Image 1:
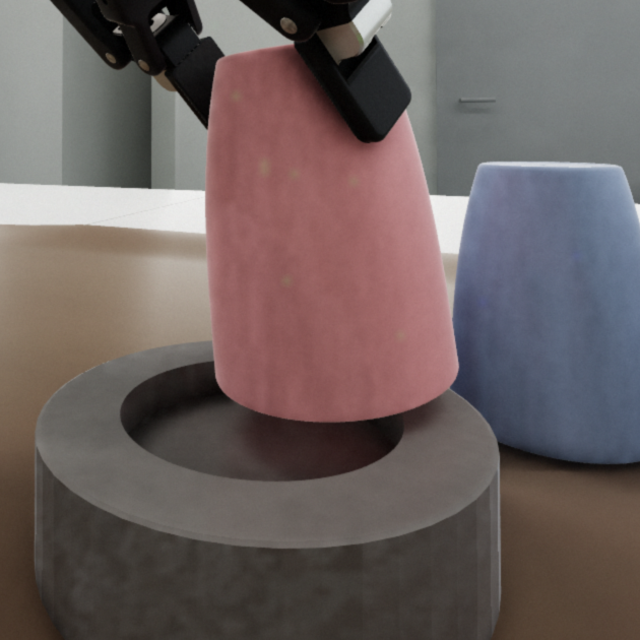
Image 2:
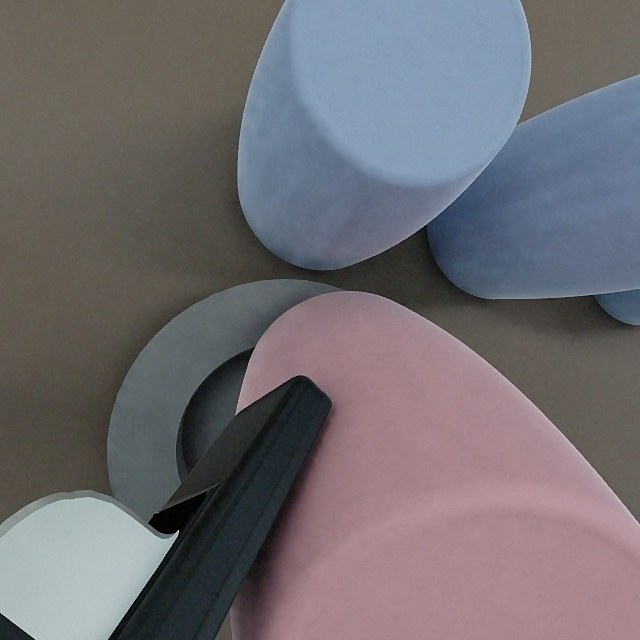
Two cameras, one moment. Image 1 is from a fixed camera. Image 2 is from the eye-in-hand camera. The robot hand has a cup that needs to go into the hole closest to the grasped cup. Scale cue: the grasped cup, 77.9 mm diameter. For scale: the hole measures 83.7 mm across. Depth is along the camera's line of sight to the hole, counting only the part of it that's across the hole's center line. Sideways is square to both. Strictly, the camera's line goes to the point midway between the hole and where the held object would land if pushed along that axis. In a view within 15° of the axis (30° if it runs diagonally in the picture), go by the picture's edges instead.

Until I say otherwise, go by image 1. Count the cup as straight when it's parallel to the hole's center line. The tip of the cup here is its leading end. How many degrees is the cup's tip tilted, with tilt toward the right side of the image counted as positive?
6°

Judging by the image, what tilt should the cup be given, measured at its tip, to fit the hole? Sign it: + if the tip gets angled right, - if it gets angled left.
-6°

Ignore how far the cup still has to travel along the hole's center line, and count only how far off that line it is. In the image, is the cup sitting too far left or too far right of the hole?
Right

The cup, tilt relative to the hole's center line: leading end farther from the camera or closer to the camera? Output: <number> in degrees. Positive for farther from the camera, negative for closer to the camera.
+4

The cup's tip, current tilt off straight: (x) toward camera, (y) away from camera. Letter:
y

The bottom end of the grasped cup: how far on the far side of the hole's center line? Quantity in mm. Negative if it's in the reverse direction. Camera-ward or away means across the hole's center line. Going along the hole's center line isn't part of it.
+21.8

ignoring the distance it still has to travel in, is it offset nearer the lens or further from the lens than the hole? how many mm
further from the lens, 21.8 mm
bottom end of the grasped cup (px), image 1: (332, 364)
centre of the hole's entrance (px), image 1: (259, 407)
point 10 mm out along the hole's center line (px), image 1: (258, 373)
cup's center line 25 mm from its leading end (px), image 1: (323, 289)
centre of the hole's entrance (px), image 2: (287, 446)
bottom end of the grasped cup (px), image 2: (346, 392)
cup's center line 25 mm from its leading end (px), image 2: (358, 418)
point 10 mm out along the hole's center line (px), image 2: (290, 457)
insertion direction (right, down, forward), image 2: [-0.18, -0.08, 0.98]
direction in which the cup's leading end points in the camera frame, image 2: [-0.07, -0.15, 0.99]
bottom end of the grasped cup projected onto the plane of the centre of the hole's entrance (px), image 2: (342, 387)
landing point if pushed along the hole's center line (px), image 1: (332, 384)

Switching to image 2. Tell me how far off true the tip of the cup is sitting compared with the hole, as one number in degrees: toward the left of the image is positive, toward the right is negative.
-7°

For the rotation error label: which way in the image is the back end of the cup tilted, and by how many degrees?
Left, 7°
